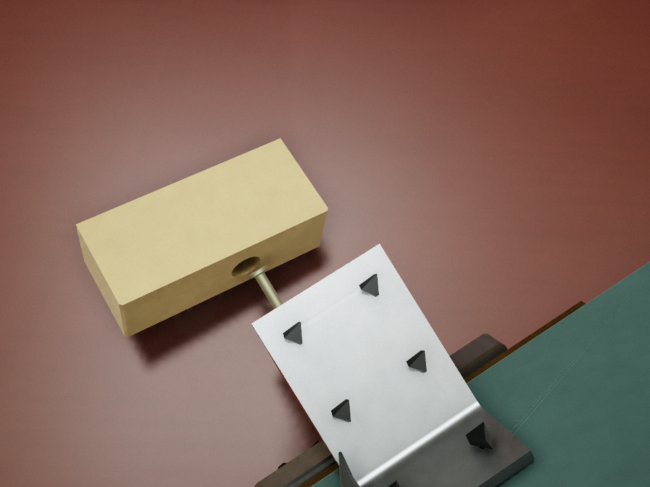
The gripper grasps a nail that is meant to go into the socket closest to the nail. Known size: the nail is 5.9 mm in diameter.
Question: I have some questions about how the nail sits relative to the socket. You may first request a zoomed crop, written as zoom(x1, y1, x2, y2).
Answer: zoom(210, 230, 310, 330)
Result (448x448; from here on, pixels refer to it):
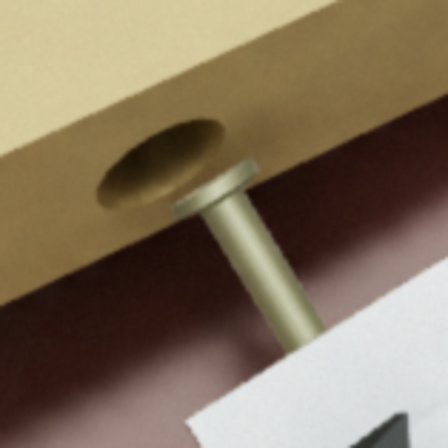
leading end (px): (210, 183)
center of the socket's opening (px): (160, 164)
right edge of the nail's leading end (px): (251, 157)
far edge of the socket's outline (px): (176, 188)
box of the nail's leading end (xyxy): [169, 157, 251, 208]
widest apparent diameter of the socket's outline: 147 px
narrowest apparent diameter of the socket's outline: 57 px
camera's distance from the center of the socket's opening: 25.9 cm
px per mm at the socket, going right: 16.2
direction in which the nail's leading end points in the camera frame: [-0.52, -0.85, -0.05]
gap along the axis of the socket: 2.0 mm
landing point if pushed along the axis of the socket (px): (194, 157)
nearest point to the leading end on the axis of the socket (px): (176, 190)

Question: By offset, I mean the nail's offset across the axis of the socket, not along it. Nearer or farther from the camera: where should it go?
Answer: nearer

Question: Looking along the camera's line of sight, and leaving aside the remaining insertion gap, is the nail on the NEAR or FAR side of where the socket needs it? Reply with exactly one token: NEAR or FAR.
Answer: FAR

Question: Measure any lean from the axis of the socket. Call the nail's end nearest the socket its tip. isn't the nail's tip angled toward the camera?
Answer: yes

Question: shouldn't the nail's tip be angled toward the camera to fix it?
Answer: no
